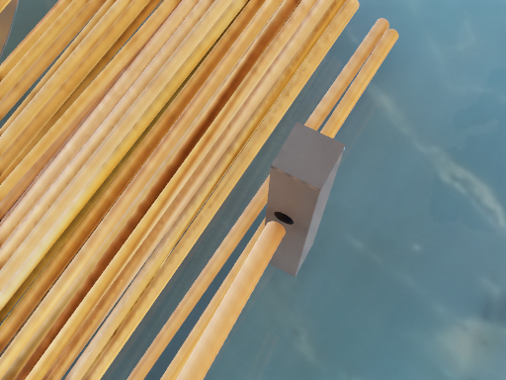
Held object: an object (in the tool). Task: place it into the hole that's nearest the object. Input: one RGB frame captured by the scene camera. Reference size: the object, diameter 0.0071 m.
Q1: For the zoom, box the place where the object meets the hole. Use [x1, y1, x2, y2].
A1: [230, 200, 340, 310]
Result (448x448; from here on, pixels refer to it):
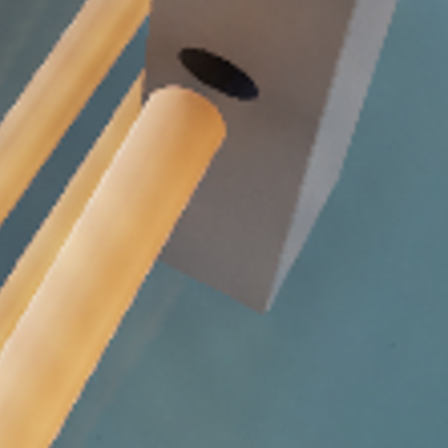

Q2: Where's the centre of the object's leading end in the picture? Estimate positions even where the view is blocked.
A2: (189, 112)

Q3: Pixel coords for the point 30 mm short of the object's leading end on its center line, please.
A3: (31, 388)

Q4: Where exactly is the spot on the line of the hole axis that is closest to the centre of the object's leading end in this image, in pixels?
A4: (196, 113)

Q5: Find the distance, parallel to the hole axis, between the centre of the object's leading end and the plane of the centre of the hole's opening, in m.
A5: 0.004 m

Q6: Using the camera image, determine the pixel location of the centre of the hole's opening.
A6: (218, 74)

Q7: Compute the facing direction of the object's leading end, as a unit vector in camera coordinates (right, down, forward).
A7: [0.44, -0.69, 0.57]

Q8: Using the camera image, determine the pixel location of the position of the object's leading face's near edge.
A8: (201, 92)

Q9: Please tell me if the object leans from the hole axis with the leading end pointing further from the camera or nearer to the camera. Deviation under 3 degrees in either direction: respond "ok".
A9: Further

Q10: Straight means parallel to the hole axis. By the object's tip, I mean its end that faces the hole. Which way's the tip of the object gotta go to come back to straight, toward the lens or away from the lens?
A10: Toward

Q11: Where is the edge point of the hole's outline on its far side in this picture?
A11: (210, 88)
